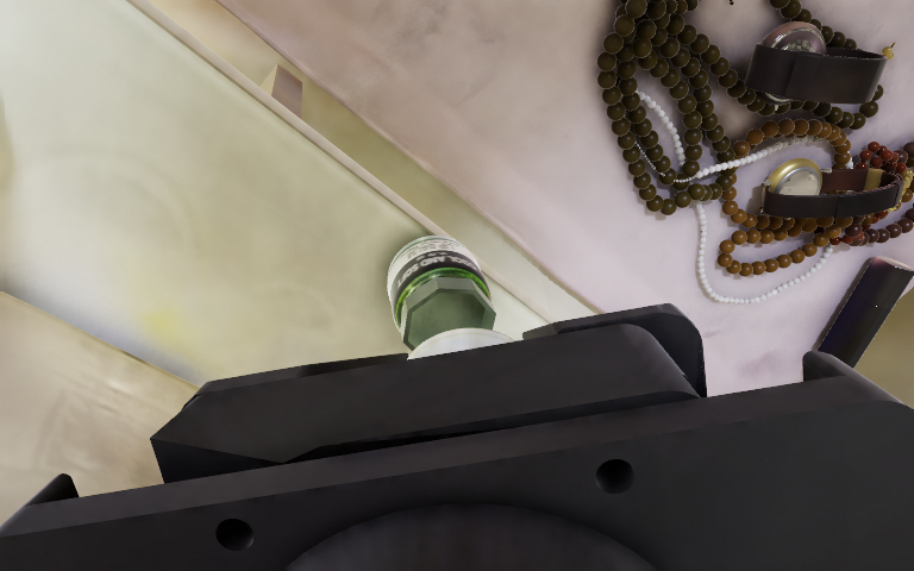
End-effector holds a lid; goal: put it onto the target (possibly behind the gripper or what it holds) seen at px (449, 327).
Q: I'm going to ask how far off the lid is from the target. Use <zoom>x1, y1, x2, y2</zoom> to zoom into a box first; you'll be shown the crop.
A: <zoom>320, 230, 580, 490</zoom>
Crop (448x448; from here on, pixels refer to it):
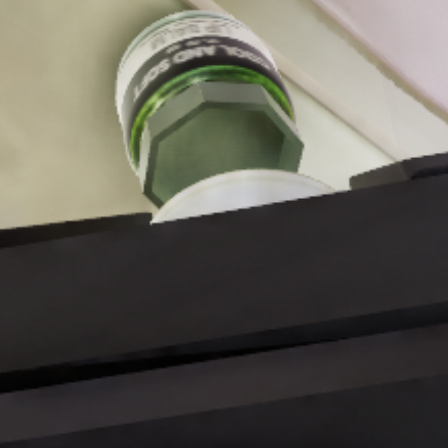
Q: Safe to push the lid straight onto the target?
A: No. Tilt the lid's rear end 10° right and 5° to the near side, pivoting on its leading end. Then guide it straight on.
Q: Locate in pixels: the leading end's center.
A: (253, 249)
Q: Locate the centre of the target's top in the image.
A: (223, 168)
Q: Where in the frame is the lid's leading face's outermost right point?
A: (363, 226)
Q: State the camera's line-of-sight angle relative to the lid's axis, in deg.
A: 47
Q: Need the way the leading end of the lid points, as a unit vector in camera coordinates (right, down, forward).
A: [-0.06, -0.62, 0.78]
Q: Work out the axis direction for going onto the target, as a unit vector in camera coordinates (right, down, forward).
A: [-0.20, -0.51, 0.84]
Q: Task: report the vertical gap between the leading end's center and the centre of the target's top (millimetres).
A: 22
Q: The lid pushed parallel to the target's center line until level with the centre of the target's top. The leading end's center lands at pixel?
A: (225, 167)
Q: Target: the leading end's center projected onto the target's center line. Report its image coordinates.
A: (251, 251)
